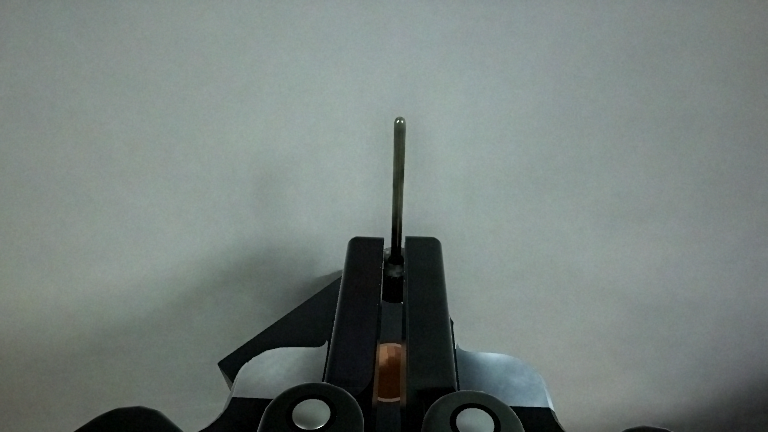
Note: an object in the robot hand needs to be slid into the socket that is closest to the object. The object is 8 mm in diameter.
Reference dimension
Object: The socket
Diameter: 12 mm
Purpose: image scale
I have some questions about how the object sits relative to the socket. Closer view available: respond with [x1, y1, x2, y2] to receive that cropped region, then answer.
[230, 72, 590, 432]
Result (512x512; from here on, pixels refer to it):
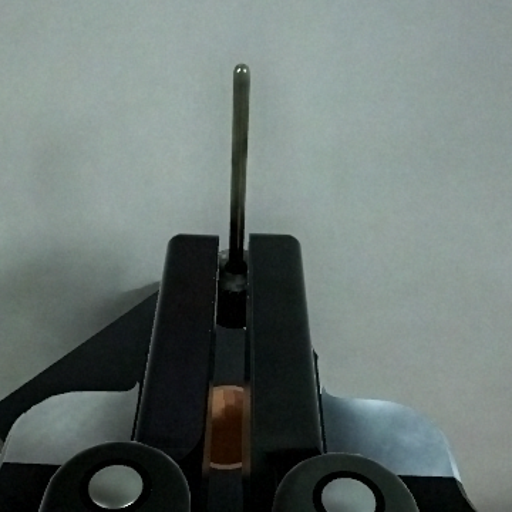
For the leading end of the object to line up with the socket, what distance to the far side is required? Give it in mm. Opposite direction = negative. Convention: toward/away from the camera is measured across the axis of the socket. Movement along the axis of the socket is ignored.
-7.9
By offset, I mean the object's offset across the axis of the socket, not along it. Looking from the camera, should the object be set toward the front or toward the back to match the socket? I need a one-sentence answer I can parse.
It should be set toward the front.
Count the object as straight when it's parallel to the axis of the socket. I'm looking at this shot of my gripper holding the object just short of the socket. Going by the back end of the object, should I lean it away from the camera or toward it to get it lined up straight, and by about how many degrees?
Toward the camera, 1.6°
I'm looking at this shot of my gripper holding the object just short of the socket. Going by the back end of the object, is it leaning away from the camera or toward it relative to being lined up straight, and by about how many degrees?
Away from the camera, 1.6°
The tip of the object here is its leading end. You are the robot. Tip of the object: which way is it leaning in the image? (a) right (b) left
b
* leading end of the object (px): (234, 308)
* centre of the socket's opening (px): (226, 425)
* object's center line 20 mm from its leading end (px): (237, 199)
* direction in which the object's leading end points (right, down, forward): [-0.01, 0.73, 0.68]
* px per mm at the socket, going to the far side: 6.2
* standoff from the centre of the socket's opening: 16.7 mm
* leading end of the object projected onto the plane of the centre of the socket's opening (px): (238, 377)
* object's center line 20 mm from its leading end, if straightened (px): (228, 202)
